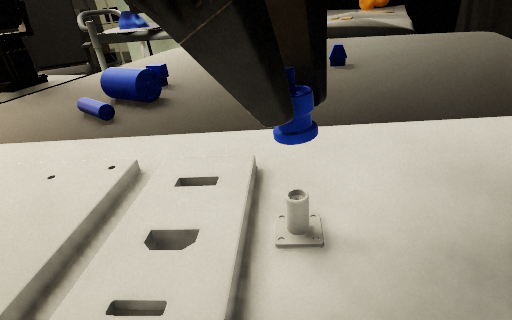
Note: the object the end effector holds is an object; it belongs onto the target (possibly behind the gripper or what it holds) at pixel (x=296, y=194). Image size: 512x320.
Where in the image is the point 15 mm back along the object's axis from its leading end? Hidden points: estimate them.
(290, 91)

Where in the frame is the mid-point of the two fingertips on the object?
(296, 114)

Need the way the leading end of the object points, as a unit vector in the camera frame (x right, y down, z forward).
[0.17, 0.88, 0.44]

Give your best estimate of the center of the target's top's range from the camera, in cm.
11.1 cm

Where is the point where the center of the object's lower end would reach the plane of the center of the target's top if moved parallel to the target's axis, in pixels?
(297, 190)

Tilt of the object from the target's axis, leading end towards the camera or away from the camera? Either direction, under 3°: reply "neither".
neither

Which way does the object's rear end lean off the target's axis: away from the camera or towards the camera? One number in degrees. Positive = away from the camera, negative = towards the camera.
1

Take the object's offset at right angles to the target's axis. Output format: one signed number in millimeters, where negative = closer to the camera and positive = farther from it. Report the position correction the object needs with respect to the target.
-2.6

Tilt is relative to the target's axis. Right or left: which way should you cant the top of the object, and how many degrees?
Right, 4 degrees

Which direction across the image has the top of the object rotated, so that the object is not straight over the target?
Left
